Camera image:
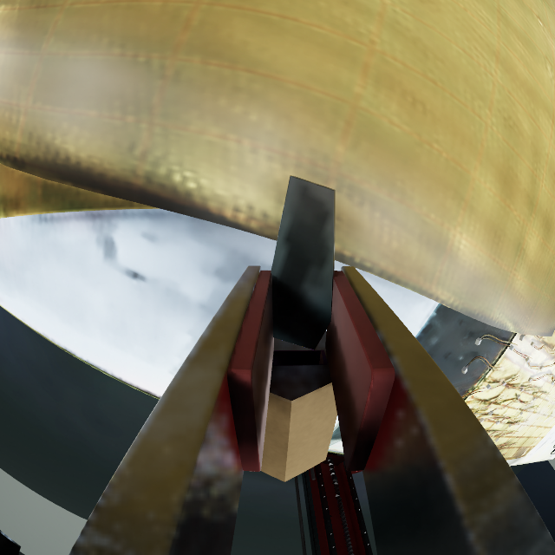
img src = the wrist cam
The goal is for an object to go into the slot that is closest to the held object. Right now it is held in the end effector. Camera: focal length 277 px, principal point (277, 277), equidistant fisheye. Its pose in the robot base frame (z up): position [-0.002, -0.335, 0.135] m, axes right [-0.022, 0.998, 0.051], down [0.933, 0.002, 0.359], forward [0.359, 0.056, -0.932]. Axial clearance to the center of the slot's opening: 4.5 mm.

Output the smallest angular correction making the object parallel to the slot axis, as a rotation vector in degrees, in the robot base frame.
[0, 0, 0]
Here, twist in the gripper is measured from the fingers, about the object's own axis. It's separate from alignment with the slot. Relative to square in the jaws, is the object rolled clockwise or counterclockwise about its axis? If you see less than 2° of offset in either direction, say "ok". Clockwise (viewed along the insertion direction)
Clockwise
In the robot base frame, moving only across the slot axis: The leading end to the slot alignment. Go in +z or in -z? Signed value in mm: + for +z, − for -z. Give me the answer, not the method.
-0.5
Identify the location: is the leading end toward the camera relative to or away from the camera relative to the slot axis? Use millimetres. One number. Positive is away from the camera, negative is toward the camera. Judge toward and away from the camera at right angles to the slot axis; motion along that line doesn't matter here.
-0.1
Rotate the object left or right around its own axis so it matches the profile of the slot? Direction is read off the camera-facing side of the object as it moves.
Right
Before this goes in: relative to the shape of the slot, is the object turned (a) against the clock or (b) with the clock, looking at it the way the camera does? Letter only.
b
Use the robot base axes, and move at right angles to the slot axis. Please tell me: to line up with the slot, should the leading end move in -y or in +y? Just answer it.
-y
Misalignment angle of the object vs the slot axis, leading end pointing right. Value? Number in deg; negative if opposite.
0
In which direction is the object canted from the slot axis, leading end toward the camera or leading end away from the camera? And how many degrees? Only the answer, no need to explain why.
0°
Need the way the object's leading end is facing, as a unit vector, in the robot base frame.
[1.00, 0.00, 0.01]
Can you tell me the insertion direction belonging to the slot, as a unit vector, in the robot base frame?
[1.00, 0.00, 0.00]
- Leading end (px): (299, 345)
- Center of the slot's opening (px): (288, 357)
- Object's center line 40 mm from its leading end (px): (307, 192)
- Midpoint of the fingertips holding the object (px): (300, 310)
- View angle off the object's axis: 55°
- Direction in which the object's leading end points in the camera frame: [-0.02, 0.94, 0.35]
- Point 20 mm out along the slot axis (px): (291, 293)
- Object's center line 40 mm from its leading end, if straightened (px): (308, 192)
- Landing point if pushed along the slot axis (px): (298, 358)
